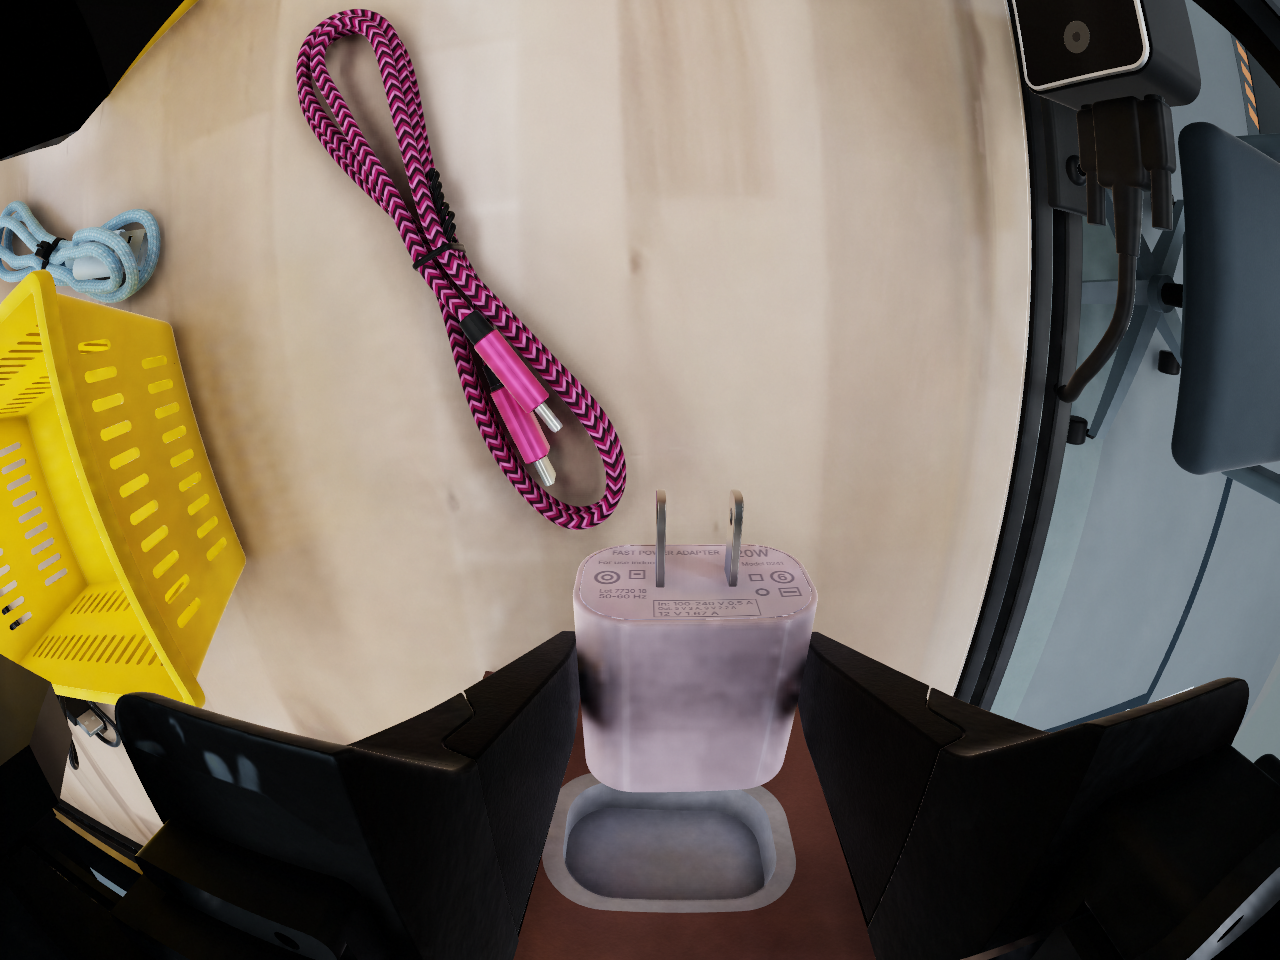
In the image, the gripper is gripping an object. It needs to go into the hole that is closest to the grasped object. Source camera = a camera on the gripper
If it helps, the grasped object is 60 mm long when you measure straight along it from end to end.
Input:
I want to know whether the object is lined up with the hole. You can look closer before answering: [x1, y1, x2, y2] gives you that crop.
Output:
[370, 350, 980, 960]
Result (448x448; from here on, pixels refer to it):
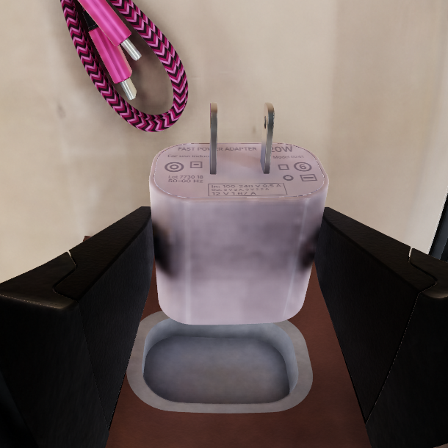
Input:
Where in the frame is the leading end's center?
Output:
(231, 289)
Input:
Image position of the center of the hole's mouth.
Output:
(221, 358)
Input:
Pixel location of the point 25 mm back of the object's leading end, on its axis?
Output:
(235, 225)
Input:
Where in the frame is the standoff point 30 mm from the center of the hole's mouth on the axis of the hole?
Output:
(234, 298)
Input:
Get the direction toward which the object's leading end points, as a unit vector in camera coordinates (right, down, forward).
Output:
[0.00, 0.94, 0.34]
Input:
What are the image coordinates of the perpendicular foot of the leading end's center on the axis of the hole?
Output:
(229, 319)
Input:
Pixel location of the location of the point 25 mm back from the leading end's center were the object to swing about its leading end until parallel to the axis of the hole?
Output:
(243, 226)
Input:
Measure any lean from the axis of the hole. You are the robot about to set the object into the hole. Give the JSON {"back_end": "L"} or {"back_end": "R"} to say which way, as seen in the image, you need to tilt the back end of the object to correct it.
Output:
{"back_end": "R"}
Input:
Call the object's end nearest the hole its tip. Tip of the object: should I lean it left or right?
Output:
Left.
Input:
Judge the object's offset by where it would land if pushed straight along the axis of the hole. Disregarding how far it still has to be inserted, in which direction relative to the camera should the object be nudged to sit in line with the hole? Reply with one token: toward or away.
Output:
toward
